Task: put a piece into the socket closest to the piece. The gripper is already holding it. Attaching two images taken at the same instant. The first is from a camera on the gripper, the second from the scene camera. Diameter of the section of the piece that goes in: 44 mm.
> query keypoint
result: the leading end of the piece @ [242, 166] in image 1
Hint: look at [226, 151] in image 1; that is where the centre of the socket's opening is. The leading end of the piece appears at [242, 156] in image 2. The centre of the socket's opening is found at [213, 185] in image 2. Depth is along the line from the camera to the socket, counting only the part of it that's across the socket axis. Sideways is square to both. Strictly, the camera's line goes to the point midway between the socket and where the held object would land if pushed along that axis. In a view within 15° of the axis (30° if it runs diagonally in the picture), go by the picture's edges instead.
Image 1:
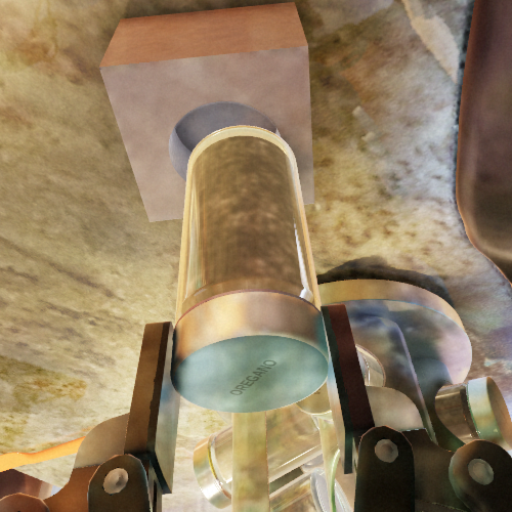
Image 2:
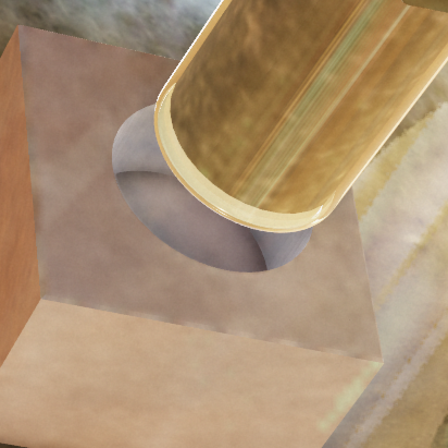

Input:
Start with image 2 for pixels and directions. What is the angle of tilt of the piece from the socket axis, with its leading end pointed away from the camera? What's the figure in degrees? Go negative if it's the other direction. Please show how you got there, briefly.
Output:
If it were straight, the piece would be seen about 49° from end-on
It's seen about 50° from end-on
Its rear end leans 50 - 49 = 1° further from the camera, so its leading end points nearer to the camera
So: -1

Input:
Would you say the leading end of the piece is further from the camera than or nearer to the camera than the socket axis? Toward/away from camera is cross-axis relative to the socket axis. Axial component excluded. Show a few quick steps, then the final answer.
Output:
Image 2: leading end at [242, 156], socket at [213, 185]
Image 1: leading end at [242, 166], socket at [226, 151]
Let g be the gap along the axis, d the offset away from image 2's camera, and s the offset to the right in image 2
s ≈ 1.9 mm
In image 2 it looks 8.3 mm out along the axis: 0.75 g + 0.67 d = 8.3
In image 1 it looks 6.6 mm across the axis (right is positive): 0.93 d - 0.36 s = 6.6
Solving: g = 4.1 mm, d = 7.8 mm
So: Further

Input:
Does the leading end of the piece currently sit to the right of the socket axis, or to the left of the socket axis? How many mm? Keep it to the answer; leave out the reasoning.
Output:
Right, 1.9 mm

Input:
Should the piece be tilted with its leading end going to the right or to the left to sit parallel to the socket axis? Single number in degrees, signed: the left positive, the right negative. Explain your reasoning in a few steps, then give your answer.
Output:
Leading end at [242, 156]
30 mm back along its center line: [308, 64]
If it were straight, that would be at [302, 62]
The difference has a component of 6.7 px to the right
At about 4.91 px/mm, that's 6.7 / 4.91 = 1.4 mm
Its rear end leans asin(1.4 / 30) = 3° that way, so its leading end points to the left
So: -3
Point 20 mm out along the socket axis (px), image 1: [226, 181]
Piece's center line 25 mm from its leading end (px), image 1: [244, 208]
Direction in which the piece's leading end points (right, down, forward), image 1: [-0.10, -0.66, 0.75]
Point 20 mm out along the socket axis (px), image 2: [252, 123]
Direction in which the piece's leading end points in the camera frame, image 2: [-0.43, 0.61, 0.67]
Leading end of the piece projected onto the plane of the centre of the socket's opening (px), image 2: [234, 169]
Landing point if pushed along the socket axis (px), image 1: [242, 160]
